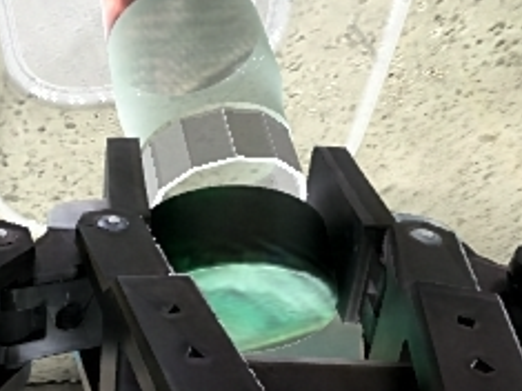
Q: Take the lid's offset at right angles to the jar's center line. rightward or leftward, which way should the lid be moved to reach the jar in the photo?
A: rightward

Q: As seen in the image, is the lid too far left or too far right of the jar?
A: Too far left

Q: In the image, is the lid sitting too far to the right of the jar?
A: No

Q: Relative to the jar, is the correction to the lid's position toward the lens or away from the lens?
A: Away from the lens

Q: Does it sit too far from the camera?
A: No.

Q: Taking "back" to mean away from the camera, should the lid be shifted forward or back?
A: back

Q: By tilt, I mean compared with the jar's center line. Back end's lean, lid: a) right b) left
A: b

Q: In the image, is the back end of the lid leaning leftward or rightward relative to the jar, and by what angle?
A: Leftward, 8°
